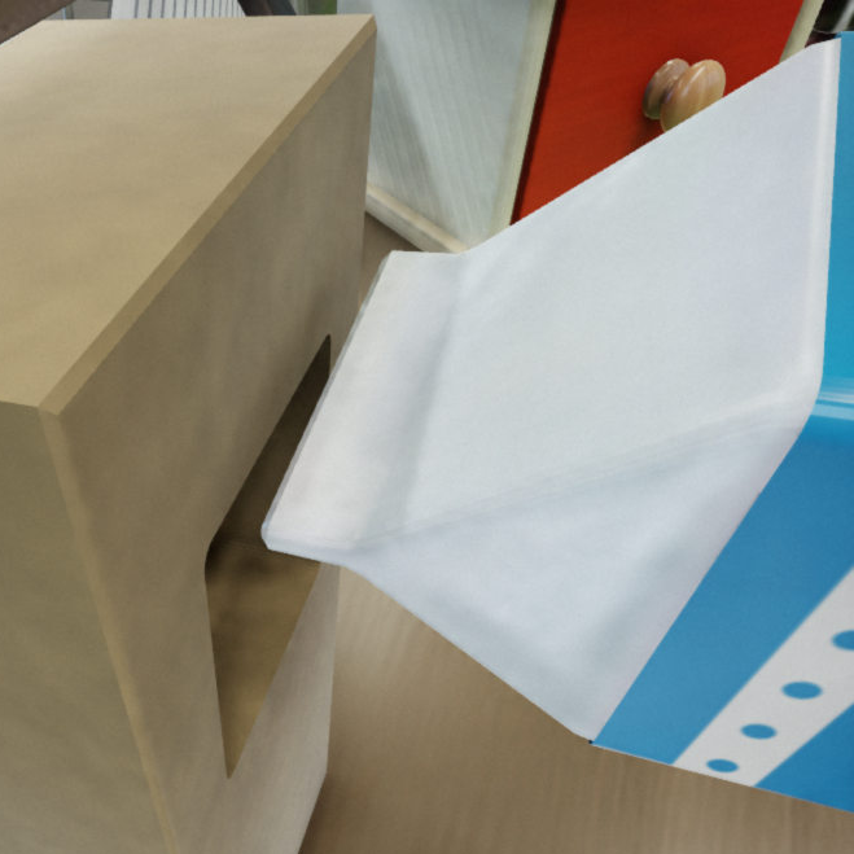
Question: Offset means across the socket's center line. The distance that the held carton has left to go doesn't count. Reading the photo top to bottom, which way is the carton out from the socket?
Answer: Toward the top
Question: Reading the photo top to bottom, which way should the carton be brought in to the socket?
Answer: Toward the bottom
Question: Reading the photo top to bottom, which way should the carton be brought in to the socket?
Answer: Toward the bottom
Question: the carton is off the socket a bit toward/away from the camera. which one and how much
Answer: toward, 16 mm
